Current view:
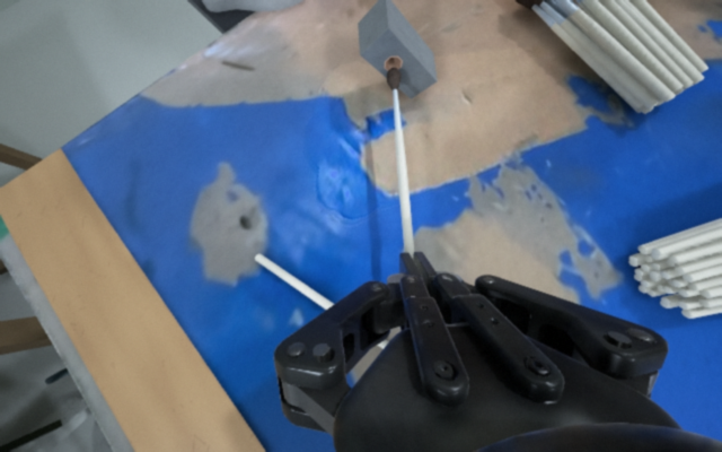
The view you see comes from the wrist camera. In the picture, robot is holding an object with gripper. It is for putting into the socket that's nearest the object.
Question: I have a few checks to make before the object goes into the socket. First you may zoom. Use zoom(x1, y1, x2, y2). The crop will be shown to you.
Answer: zoom(340, 10, 460, 130)
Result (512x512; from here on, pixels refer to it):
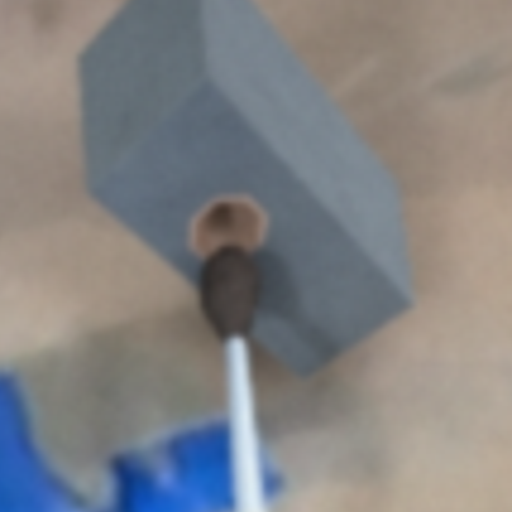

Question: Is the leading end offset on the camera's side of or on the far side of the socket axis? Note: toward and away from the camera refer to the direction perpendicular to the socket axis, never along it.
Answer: far side

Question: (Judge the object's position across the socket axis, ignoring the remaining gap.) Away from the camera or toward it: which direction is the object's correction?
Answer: Toward the camera.

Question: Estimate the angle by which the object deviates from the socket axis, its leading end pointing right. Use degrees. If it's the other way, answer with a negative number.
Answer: 0.3
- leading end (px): [227, 257]
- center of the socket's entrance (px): [227, 231]
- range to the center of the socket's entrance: 24.0 cm
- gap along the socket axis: 2.5 mm
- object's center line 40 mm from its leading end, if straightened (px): [244, 434]
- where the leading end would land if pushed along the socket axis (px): [226, 247]
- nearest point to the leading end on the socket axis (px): [228, 241]
